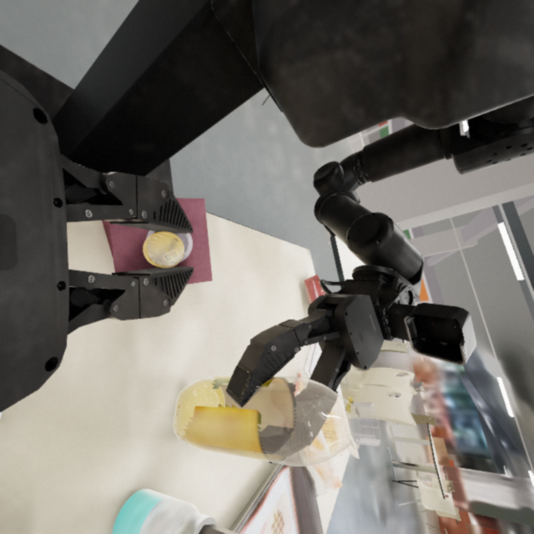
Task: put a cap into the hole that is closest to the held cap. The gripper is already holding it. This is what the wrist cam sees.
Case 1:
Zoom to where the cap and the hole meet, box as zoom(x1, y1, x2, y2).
zoom(110, 190, 220, 300)
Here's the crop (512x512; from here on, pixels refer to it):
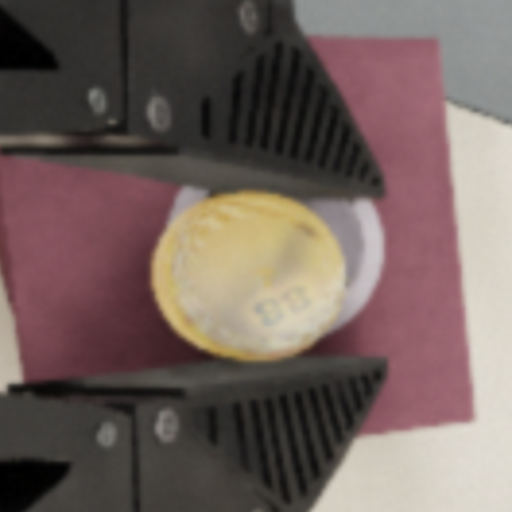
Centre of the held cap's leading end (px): (242, 276)
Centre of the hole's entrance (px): (279, 245)
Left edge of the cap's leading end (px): (151, 276)
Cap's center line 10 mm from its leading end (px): (253, 276)
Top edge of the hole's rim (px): (276, 163)
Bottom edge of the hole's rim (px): (282, 326)
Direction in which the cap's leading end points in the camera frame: [-0.57, -0.07, 0.82]
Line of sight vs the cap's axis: 10.6°
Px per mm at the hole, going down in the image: 4.9
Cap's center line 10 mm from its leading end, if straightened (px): (244, 276)
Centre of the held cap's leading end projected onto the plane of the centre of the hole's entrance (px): (241, 276)

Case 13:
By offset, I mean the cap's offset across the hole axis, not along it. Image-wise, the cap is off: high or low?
Low

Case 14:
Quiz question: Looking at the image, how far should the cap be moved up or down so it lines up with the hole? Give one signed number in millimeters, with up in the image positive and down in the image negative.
+6.3 mm

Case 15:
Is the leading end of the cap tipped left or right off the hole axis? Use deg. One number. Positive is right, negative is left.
-9.4
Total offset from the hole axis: 9.6 mm
